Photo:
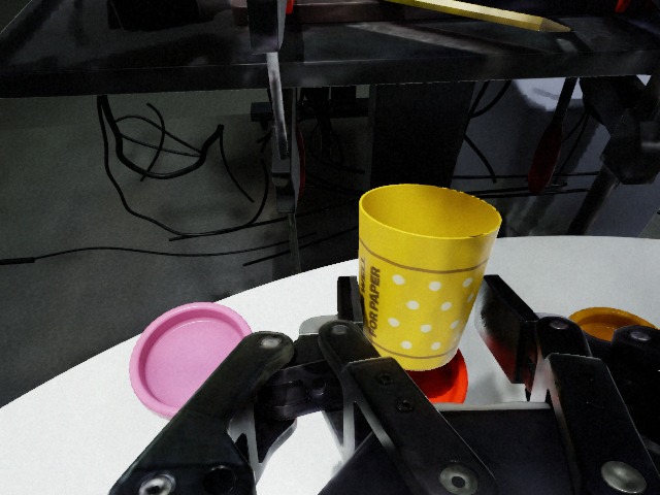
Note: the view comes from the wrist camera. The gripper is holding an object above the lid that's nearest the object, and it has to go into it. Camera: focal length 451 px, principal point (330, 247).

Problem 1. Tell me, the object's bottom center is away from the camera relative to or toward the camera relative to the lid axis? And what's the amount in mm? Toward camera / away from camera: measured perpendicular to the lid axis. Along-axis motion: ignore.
Away, 7.3 mm
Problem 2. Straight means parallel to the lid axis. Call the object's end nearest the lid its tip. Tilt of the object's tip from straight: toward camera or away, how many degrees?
Toward, 22°
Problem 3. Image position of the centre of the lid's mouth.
(402, 368)
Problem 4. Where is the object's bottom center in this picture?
(407, 339)
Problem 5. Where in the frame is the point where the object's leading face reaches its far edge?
(414, 313)
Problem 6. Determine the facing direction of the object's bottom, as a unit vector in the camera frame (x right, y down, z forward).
[-0.05, 0.89, 0.46]
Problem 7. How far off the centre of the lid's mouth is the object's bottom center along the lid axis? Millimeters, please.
9.9 mm
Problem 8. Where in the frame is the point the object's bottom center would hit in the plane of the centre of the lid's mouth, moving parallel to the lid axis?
(404, 351)
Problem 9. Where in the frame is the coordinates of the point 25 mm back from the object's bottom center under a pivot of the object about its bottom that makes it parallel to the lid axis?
(415, 304)
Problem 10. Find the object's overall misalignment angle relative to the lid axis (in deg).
22°
